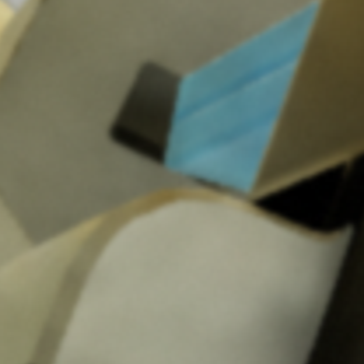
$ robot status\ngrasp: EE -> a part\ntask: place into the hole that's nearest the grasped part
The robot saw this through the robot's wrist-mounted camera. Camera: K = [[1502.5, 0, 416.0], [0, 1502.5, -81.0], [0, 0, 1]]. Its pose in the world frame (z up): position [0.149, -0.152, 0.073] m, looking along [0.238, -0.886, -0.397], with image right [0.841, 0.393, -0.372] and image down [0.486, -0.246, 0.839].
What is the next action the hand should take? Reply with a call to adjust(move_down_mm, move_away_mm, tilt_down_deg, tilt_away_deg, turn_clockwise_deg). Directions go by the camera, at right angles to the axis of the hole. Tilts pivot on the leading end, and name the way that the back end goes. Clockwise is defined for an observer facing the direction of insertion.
adjust(-3.2, 3.4, 1, -10, 12)

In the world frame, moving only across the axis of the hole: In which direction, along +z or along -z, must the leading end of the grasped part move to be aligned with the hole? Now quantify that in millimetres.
4.7 mm -z

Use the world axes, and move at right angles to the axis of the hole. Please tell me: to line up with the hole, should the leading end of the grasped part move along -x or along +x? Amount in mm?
0.2 mm -x

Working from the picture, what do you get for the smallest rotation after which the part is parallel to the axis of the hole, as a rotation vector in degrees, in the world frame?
[8, 0, 6]

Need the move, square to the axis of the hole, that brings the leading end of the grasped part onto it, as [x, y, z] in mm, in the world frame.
[-0.2, 0.0, -4.7]

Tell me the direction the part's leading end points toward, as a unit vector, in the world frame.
[-0.10, -0.98, 0.15]
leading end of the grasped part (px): (240, 143)
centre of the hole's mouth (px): (187, 127)
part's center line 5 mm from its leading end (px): (266, 131)
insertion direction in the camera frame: [-0.39, 0.25, 0.89]
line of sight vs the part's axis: 28°
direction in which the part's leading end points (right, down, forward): [-0.52, 0.32, 0.79]
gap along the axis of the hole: 24.6 mm
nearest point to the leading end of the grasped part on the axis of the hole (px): (260, 92)
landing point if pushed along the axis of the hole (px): (168, 171)
